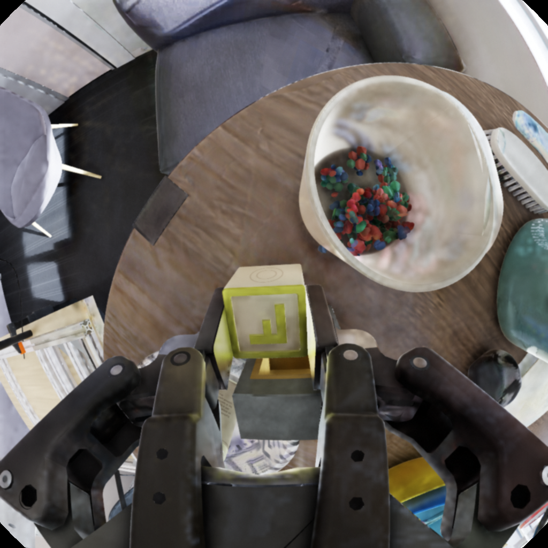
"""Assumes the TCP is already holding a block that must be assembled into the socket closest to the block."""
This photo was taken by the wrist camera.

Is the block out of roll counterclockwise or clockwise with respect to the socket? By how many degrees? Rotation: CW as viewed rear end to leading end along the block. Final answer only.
counterclockwise, 2°

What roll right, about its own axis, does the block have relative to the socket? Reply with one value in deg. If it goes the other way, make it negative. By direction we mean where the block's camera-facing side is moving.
2

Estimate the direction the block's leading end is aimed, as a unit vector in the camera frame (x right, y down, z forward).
[0.07, 0.96, 0.28]

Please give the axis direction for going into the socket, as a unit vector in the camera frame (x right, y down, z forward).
[0.07, 0.98, 0.17]

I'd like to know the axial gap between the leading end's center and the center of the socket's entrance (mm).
11.4 mm

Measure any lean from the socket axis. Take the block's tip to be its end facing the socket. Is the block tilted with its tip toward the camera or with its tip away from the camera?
It's tilted 6° with its tip away from the camera.

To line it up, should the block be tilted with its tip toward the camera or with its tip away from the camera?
Tilt it 6° with its tip toward the camera.

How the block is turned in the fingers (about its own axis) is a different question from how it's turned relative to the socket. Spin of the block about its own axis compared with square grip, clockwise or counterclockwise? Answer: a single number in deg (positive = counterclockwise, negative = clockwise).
-3

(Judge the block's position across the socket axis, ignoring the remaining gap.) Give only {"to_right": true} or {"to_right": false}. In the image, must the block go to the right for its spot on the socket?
{"to_right": true}

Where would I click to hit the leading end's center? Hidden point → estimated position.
x=272, y=338

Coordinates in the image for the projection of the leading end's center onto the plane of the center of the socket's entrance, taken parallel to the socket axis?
x=274, y=360

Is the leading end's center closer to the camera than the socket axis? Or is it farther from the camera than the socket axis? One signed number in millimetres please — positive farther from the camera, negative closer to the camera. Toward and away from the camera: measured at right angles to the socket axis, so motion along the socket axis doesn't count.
-3.4

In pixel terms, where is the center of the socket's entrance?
x=295, y=355

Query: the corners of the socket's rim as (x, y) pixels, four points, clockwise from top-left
x=267, y=342, x=324, y=339, x=331, y=372, x=258, y=374

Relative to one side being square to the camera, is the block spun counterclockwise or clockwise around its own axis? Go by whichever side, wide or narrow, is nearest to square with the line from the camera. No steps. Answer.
clockwise
